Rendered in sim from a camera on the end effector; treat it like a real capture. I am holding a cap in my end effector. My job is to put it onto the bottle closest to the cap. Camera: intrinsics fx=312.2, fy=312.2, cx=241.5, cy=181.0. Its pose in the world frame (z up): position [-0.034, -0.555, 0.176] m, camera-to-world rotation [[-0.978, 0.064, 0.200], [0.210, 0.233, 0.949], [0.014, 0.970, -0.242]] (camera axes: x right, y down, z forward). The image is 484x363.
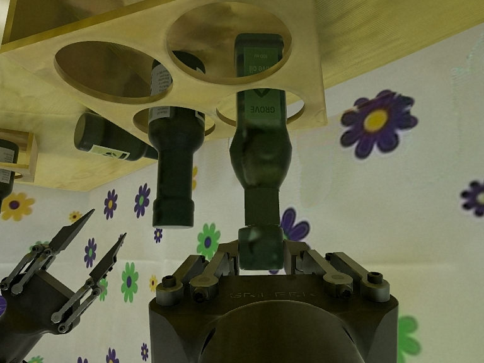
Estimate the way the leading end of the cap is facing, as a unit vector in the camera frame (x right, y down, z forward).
[-0.02, -0.97, 0.23]
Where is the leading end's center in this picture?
[260, 227]
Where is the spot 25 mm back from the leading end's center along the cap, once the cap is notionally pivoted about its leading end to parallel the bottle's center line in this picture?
[261, 264]
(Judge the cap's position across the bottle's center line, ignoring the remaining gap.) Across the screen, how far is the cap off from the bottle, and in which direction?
1.8 mm to the left
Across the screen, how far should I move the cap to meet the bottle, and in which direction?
1.8 mm to the right
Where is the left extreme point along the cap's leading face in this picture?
[238, 227]
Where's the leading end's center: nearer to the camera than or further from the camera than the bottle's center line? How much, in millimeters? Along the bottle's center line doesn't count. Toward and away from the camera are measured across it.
Hard to tell from this view: somewhere between 21.0 mm nearer and 8.0 mm further. I'd look again from closer, or from another side.
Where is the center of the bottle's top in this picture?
[263, 226]
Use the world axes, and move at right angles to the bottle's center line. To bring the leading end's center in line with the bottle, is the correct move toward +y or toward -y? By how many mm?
Hard to tell from this view: somewhere between 9.0 mm -y and 8.0 mm +y. I'd look again from closer, or from another side.
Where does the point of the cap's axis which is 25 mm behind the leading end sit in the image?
[261, 264]
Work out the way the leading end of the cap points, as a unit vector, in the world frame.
[0.00, -0.01, -1.00]
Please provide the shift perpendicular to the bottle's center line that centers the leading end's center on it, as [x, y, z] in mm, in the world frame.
[-1.5, 2.2, 0.0]
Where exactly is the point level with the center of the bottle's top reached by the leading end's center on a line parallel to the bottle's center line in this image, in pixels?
[260, 225]
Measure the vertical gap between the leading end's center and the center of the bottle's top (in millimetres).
1.2 mm
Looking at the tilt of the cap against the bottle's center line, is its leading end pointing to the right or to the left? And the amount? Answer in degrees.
left, 0.1°
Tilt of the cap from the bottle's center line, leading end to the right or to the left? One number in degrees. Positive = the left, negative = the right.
+0.1
